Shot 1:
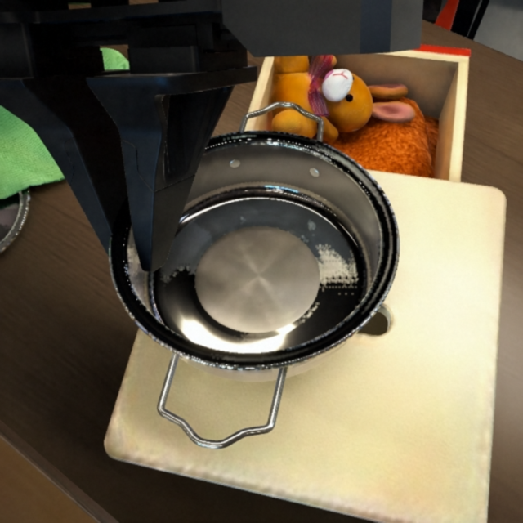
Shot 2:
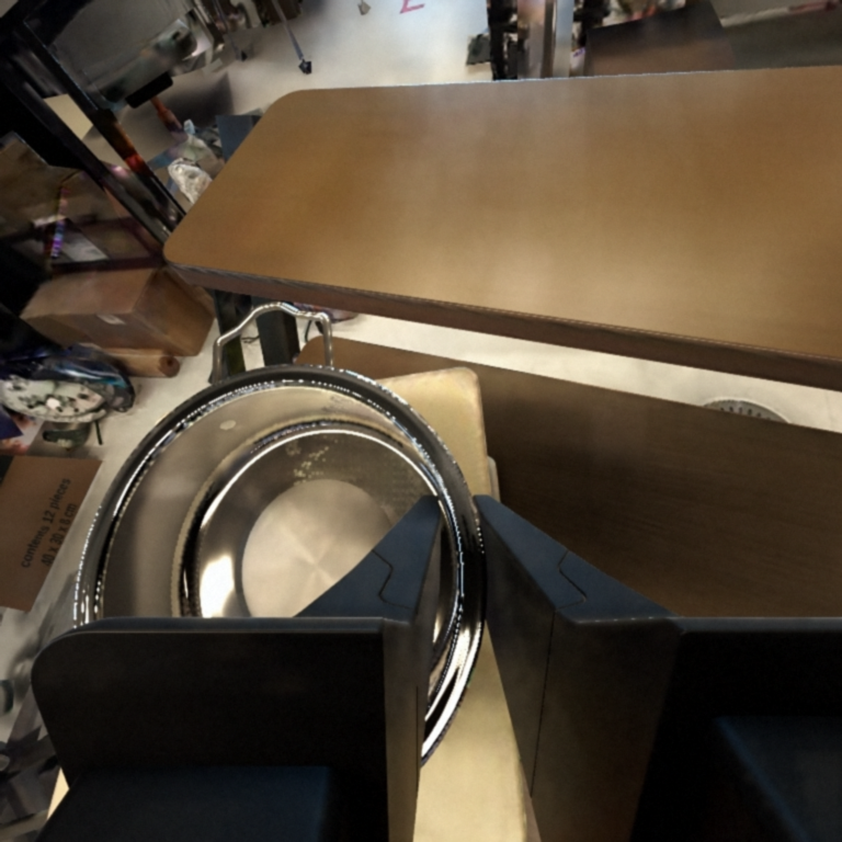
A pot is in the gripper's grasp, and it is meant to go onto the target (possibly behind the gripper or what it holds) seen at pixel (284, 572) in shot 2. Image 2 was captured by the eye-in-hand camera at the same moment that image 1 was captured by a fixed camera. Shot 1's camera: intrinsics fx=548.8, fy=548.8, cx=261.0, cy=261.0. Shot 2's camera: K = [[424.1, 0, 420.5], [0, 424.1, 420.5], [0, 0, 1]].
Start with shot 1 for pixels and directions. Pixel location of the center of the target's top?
(317, 311)
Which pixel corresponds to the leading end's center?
(257, 277)
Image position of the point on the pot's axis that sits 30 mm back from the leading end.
(253, 232)
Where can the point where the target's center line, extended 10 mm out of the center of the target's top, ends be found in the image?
(317, 303)
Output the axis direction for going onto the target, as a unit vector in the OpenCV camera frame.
[0.08, 0.39, 0.92]
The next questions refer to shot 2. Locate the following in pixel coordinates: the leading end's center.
(319, 563)
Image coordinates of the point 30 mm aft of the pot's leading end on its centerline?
(260, 571)
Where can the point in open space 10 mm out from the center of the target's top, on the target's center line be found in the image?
(269, 569)
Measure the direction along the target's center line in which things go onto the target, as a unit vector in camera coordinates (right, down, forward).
[0.22, 0.42, 0.88]
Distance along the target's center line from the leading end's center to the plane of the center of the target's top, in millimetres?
24.3 mm
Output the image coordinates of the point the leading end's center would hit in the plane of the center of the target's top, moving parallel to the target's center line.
(350, 572)
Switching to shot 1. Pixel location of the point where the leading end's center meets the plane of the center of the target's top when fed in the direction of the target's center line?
(262, 297)
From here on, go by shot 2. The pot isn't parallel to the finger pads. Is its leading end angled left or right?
Right
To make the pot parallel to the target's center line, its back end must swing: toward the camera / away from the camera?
Away
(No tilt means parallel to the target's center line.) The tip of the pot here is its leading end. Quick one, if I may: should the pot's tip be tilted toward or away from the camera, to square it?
Toward
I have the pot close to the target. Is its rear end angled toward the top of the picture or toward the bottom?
Bottom
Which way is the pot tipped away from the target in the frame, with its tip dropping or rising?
rising
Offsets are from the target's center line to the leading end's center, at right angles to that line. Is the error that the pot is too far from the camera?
No
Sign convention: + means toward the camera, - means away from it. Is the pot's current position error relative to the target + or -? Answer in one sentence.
The error is +.
